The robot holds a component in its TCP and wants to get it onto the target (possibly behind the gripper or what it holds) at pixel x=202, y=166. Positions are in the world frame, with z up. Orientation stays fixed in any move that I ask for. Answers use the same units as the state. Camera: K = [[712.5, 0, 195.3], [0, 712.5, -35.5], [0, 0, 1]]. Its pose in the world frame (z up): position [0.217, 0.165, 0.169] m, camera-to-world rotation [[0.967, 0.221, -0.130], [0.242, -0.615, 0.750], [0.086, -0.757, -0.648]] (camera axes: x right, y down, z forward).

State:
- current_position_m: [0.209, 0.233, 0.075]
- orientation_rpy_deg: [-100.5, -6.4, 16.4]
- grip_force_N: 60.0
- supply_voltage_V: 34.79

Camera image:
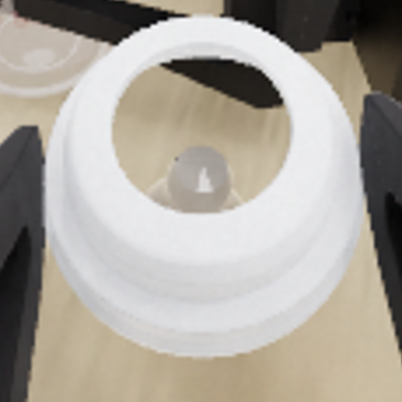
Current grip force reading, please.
60.0 N
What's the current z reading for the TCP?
0.075
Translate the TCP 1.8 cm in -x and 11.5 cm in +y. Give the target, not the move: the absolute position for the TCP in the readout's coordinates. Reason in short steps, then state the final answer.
Now at [0.209, 0.233, 0.075]
Move by [-0.018, 0.115, 0.000]
x: 0.209 - 0.018 = 0.191
y: 0.233 + 0.115 = 0.348
z: 0.075 + 0.000 = 0.075
So: [0.191, 0.348, 0.075]
